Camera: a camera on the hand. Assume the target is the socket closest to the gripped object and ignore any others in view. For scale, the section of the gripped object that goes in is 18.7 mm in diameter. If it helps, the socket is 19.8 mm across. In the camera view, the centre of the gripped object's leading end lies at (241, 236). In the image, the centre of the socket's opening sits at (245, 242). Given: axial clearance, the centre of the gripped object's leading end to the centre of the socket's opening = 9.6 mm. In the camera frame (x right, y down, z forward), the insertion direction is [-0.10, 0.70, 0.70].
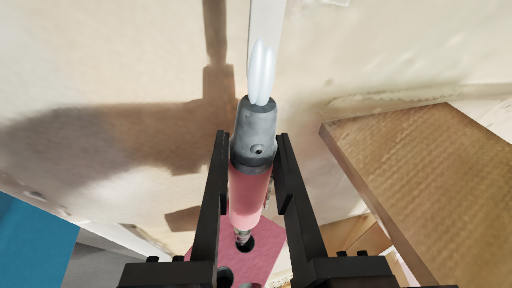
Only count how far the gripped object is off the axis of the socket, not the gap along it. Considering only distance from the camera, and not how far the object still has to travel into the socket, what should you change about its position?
Move it closer to the camera

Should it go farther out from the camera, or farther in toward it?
Farther in toward the camera, 1.8 mm.

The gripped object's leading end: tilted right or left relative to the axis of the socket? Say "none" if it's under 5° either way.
none

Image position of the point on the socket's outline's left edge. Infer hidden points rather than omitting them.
(235, 240)

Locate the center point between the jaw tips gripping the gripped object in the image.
(251, 145)

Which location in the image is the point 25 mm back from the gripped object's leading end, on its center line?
(243, 226)

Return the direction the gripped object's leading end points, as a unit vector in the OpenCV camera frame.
[-0.10, 0.70, 0.70]

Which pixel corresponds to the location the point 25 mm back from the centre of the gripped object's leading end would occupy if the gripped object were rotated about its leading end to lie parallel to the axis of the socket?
(243, 226)

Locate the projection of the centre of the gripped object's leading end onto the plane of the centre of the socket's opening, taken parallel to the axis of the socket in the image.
(241, 240)
